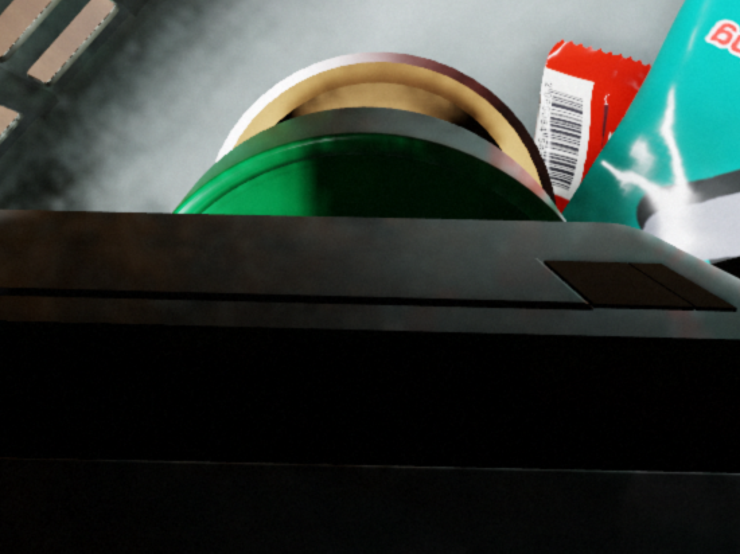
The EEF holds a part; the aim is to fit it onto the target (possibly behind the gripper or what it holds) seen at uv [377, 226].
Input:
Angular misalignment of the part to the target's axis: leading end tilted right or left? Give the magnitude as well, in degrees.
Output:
Can't tell exactly from this view: probably between 8 degrees left and 66 degrees right. A closer look or another angle would help.
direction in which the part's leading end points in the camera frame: [0.09, -0.21, 0.97]
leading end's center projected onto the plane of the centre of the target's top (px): (365, 317)
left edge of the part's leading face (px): (150, 320)
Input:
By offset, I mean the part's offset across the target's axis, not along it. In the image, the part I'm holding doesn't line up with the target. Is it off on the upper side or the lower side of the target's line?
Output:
lower
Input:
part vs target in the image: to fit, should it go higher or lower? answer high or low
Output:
high
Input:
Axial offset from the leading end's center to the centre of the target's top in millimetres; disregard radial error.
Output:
Can't tell exactly when looking along the axis: roughly 2 to 16 mm. A side view would help.
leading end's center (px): (364, 323)
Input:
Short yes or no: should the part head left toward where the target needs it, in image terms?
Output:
No
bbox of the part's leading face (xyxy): [150, 107, 588, 516]
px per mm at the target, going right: 6.0
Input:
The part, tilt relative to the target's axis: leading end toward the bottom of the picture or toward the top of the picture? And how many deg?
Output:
Unclear from this view: somewhere between 76 degrees up and 1 degree up. I'd look again from closer, or from another side.
